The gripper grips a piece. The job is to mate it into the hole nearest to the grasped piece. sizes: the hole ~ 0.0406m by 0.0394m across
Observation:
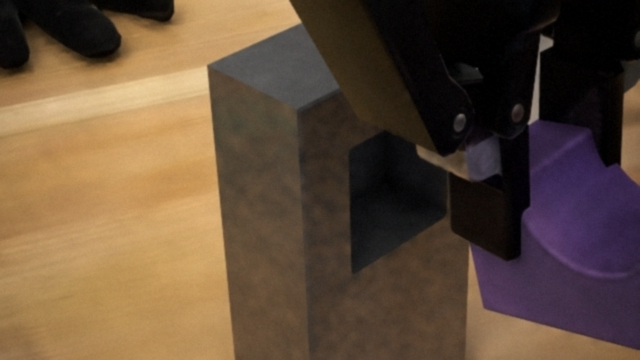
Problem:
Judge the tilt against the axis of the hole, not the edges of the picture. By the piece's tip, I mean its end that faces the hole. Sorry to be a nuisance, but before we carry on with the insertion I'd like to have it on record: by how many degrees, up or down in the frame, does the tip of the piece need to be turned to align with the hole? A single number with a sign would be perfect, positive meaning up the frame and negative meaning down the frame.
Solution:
+12.3°

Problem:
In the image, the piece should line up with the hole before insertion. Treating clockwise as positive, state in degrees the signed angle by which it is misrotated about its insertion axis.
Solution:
-1.8°

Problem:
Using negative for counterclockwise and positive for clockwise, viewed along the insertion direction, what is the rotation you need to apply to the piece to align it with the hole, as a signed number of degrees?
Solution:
+1.8°

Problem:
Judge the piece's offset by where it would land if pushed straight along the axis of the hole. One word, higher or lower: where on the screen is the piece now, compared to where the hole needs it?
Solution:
higher

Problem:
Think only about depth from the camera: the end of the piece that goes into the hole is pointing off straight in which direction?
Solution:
Away from the camera

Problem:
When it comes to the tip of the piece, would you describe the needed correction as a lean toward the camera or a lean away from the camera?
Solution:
Toward

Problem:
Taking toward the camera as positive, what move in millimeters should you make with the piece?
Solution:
2 mm

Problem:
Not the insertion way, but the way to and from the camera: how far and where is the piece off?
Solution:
2 mm too far from the camera

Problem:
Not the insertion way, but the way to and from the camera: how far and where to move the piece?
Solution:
2 mm closer to the camera
